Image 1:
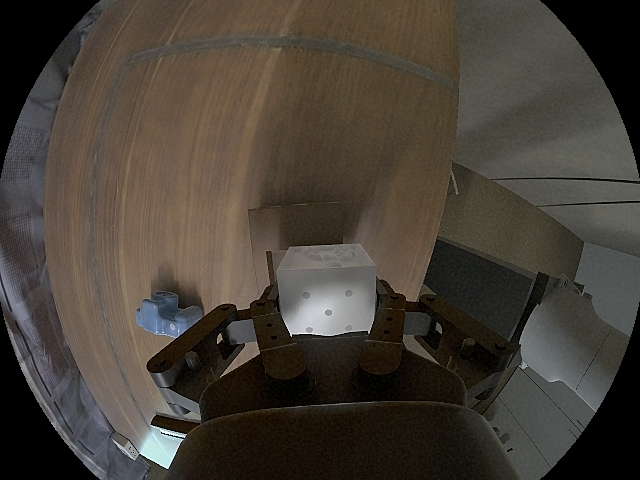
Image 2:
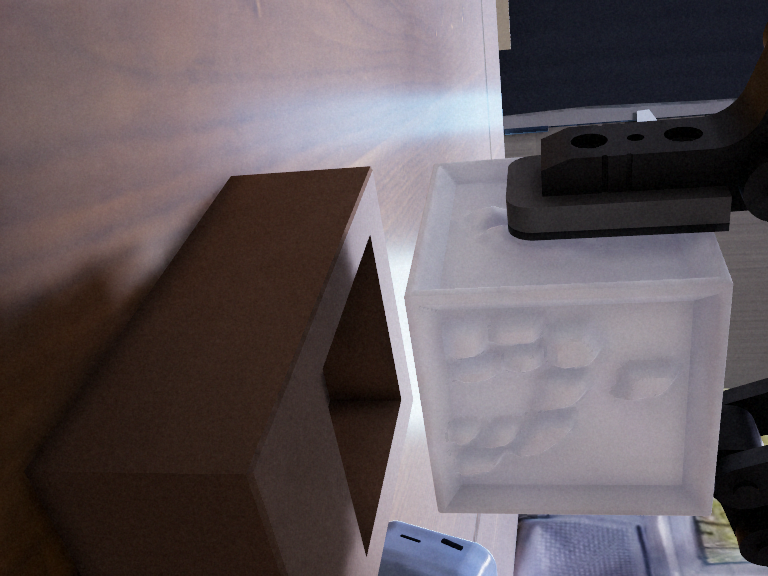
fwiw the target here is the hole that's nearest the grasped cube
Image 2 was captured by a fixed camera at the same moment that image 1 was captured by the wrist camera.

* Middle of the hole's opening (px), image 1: [299, 279]
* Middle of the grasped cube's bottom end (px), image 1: [326, 278]
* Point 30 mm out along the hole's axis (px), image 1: [296, 294]
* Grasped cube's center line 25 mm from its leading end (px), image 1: [327, 292]
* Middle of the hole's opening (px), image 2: [368, 389]
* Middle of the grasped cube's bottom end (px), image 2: [435, 330]
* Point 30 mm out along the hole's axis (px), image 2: [494, 388]
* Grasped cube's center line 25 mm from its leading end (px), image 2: [556, 326]
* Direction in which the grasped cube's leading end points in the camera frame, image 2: [-0.98, 0.04, 0.20]
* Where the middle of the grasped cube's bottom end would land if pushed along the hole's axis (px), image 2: [345, 332]
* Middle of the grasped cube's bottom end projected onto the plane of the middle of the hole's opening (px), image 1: [325, 270]
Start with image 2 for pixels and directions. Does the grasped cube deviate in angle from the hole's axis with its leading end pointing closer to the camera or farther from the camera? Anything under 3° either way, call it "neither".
neither
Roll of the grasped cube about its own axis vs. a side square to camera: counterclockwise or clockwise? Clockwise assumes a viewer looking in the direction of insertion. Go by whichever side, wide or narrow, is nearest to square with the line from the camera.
Counterclockwise
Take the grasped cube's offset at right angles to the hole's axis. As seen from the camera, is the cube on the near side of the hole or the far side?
near
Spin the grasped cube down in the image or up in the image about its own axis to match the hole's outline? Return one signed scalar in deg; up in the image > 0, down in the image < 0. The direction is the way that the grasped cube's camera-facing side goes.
-1
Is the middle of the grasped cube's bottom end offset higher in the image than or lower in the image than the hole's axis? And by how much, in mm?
12.9 mm higher
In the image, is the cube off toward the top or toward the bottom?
Top
